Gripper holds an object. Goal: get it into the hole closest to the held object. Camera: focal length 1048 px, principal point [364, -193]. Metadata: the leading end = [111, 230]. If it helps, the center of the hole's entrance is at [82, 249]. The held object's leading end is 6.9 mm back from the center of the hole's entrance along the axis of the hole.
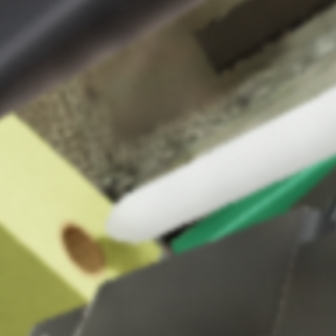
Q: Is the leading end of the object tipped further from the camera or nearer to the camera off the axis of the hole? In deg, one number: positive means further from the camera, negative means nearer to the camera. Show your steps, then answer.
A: Leading end at [111, 230]
50 mm back along its center line: [315, 132]
If it were straight, that would be at [304, 112]
The difference has a component of 0.5 px further from the camera
At about 2.97 px/mm, that's 0.5 / 2.97 = 0.2 mm
Its back end leans asin(0.2 / 50) = 0° that way
=> 0

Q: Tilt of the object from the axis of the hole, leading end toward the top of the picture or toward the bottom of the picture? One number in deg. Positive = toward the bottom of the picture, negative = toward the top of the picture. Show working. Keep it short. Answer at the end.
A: Leading end at [111, 230]
50 mm back along its center line: [315, 132]
If it were straight, that would be at [304, 112]
The difference has a component of 22.1 px toward the bottom of the picture
At about 5.81 px/mm, that's 22.1 / 5.81 = 3.8 mm
Its back end leans asin(3.8 / 50) = 4° that way, so its leading end points toward the top of the picture
=> -4

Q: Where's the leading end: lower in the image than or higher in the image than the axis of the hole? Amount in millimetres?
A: 0.1 mm higher
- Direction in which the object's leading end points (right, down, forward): [-0.80, 0.49, 0.34]
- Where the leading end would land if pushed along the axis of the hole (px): [87, 245]
